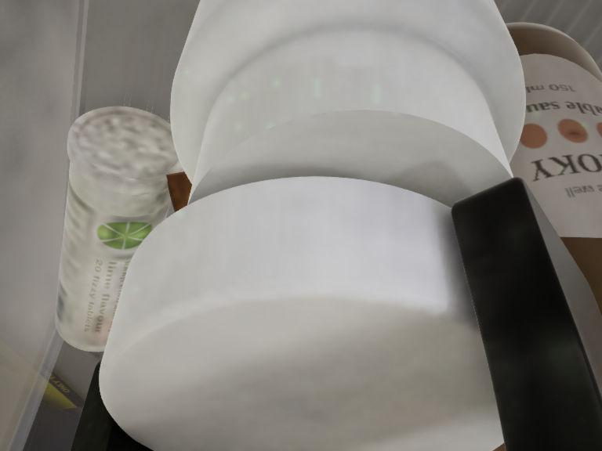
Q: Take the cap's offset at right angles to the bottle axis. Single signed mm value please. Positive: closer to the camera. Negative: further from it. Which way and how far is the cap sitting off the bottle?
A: -6.6
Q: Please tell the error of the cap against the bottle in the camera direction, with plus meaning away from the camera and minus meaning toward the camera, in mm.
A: +6.6 mm
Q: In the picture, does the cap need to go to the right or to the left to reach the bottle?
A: It needs to go to the right.
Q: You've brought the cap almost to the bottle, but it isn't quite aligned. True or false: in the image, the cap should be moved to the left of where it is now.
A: False
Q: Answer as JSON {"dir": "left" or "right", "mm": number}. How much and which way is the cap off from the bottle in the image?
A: {"dir": "left", "mm": 4.4}
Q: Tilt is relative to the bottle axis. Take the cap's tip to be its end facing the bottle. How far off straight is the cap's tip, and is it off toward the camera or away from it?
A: 2.5°, toward the camera
